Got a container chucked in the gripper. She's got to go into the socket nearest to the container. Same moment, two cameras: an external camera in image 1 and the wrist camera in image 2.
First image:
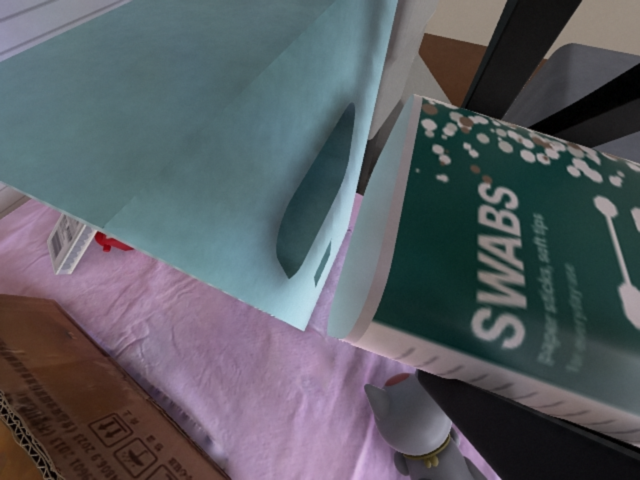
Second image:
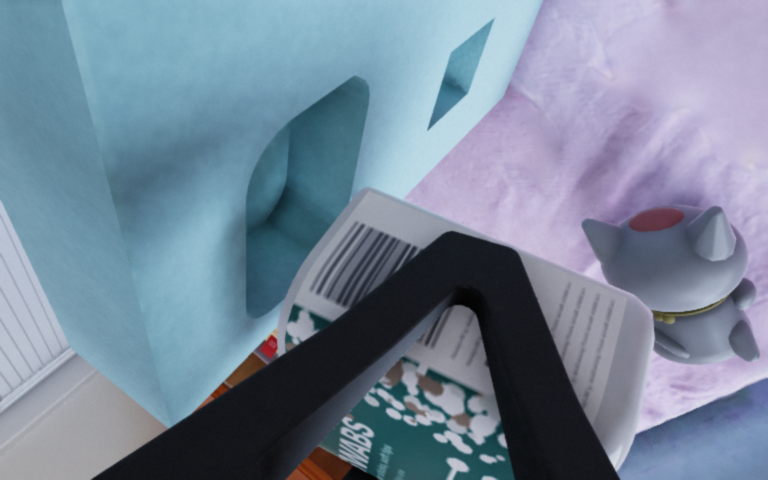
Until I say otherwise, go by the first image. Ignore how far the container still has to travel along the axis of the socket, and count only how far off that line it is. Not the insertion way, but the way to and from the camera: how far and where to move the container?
17.9 mm farther from the camera
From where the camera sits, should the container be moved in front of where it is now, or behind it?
behind
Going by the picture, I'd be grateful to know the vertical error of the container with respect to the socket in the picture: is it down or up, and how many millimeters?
Down, 2.8 mm
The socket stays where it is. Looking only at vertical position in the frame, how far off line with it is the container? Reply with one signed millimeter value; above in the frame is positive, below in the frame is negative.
-2.8 mm
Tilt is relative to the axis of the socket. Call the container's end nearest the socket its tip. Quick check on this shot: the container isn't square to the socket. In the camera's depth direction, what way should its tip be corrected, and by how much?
Away from the camera, 9°
